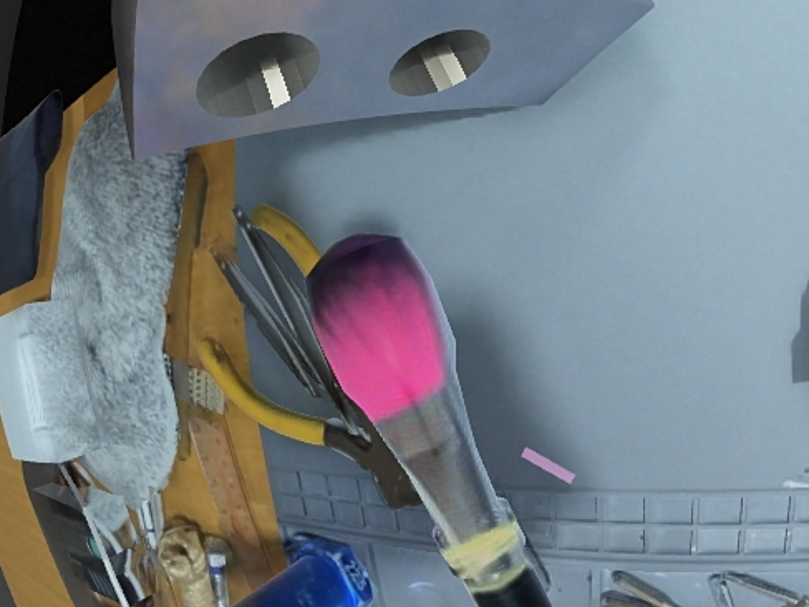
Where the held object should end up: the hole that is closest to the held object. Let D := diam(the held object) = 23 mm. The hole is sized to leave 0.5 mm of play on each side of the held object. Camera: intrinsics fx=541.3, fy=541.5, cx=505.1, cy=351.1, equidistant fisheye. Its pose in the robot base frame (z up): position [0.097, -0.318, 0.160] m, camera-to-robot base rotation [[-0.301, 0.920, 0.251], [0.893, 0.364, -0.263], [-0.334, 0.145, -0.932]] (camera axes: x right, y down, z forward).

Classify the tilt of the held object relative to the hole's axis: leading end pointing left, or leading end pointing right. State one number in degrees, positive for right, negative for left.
-1

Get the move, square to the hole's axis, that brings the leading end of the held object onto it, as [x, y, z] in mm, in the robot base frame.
[-1.0, 1.0, 10.9]

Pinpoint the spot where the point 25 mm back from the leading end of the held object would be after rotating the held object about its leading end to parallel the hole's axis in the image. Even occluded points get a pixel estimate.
(399, 369)

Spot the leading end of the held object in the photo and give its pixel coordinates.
(346, 242)

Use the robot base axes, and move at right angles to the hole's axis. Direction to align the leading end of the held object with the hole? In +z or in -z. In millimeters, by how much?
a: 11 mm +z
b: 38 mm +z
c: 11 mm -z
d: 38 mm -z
a

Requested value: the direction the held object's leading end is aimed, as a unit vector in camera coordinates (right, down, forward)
[-0.39, -0.91, -0.10]

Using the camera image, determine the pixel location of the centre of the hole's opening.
(259, 77)

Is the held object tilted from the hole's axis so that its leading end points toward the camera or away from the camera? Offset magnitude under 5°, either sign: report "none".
toward

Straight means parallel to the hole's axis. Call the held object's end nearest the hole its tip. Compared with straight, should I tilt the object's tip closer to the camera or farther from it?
Farther from the camera.

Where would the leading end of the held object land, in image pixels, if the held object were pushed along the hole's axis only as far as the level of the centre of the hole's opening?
(291, 95)

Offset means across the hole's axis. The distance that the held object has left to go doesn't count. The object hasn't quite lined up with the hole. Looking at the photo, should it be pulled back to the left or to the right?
It should be pulled back to the left.

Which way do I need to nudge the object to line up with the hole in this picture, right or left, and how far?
Left, 5 mm

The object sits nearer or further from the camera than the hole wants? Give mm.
Further, 10 mm.

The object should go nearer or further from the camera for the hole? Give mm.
Nearer, 10 mm.
